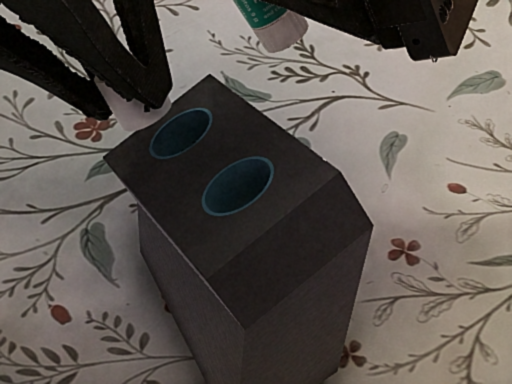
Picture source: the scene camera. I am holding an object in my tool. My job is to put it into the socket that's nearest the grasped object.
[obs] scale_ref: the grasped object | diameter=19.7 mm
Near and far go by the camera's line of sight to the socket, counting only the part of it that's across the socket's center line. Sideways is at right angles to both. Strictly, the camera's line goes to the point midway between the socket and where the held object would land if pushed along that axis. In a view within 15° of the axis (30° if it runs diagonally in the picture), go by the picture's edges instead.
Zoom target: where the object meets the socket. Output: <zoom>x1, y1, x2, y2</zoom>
<zoom>80, 40, 240, 200</zoom>
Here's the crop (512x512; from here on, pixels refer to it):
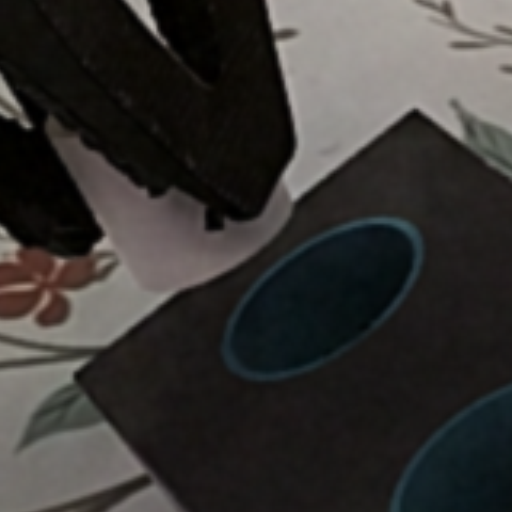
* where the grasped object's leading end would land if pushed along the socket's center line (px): [261, 306]
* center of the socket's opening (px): [321, 297]

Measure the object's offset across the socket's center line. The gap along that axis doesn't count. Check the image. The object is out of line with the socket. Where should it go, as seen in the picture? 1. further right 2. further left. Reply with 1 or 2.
1

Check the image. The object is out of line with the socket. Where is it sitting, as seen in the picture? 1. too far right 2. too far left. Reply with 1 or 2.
2
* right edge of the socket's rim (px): [408, 235]
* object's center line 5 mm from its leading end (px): [192, 203]
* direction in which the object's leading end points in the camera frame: [0.42, 0.78, 0.46]

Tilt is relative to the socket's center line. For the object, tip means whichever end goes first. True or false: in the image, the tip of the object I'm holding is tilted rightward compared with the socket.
False
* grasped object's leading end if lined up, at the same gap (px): [274, 230]
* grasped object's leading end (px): [213, 241]

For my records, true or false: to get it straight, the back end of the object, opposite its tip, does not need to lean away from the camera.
True

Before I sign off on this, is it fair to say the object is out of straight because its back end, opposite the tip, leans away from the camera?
Yes
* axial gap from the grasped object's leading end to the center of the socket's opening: 10.1 mm

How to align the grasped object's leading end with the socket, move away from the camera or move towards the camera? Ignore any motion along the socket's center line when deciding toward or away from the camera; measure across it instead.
towards

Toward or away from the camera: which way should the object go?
Toward the camera
